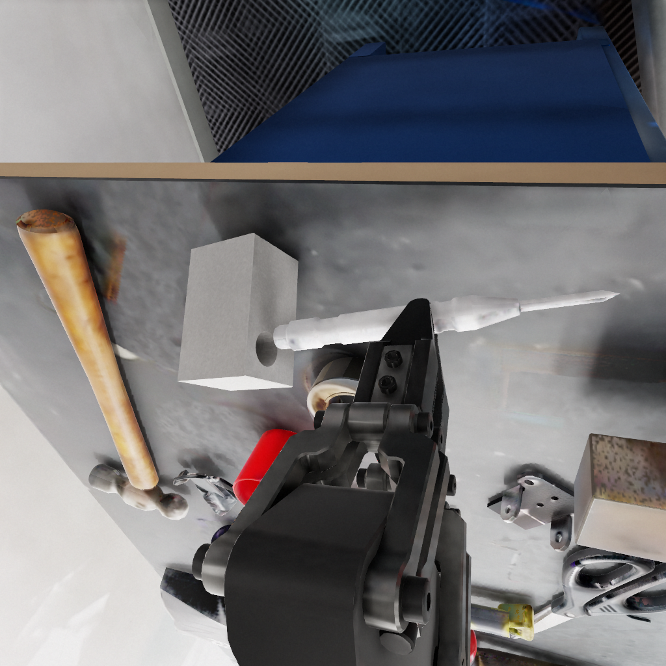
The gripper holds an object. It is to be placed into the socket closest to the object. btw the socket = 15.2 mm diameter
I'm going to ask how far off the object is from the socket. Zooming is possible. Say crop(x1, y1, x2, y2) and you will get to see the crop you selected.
crop(220, 270, 400, 450)
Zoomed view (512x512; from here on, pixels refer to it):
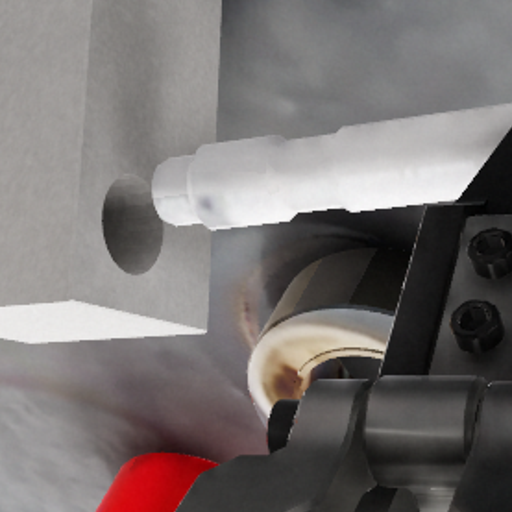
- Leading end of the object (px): [163, 193]
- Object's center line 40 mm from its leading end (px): [420, 159]
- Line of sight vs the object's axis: 64.0°
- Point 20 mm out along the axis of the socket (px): [245, 212]
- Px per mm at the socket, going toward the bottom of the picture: 6.7
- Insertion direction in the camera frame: [-0.87, 0.10, 0.49]
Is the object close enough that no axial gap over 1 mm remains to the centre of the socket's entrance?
No
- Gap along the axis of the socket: 5 mm
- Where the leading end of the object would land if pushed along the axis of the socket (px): [138, 196]
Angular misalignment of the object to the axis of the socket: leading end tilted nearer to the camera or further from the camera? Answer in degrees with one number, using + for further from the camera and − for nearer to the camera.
-9.9
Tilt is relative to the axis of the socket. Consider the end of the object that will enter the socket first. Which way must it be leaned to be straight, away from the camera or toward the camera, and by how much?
Away from the camera, 9.9°
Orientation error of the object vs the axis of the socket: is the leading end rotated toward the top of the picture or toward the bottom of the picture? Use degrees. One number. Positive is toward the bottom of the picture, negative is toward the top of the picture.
0.5
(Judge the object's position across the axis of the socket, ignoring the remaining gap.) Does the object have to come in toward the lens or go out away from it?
in
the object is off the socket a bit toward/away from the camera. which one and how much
away, 2 mm
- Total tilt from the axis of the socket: 9.9°
